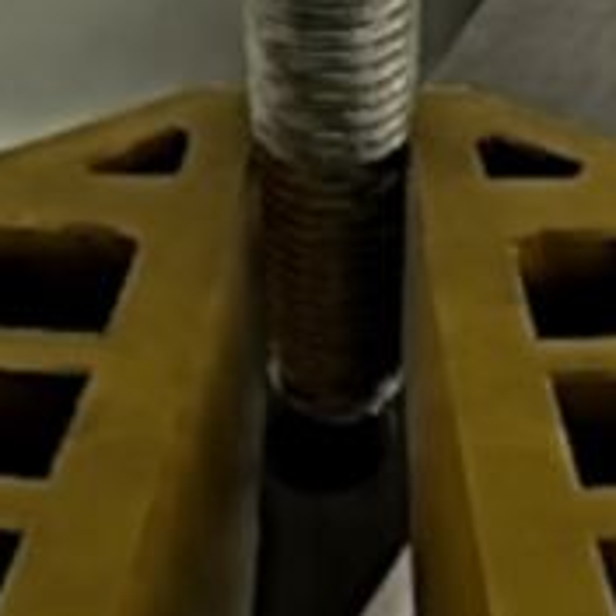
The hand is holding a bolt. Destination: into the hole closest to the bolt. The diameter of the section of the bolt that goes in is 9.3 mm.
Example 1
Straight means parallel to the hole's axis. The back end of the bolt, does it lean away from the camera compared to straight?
Yes
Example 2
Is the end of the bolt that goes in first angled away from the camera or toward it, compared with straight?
toward
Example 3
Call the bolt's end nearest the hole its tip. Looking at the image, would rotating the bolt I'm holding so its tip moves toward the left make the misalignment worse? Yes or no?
Yes
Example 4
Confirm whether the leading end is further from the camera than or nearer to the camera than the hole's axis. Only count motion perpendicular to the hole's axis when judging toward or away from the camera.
Further
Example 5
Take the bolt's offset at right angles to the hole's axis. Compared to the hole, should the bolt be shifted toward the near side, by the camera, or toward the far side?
Toward the near side, 1.8 mm.
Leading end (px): [337, 374]
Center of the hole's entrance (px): [321, 427]
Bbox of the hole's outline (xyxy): [249, 364, 395, 492]
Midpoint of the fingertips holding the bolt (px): [337, 151]
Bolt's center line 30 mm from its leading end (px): [332, 71]
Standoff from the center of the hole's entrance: 4.6 mm
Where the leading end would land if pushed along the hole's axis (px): [342, 401]
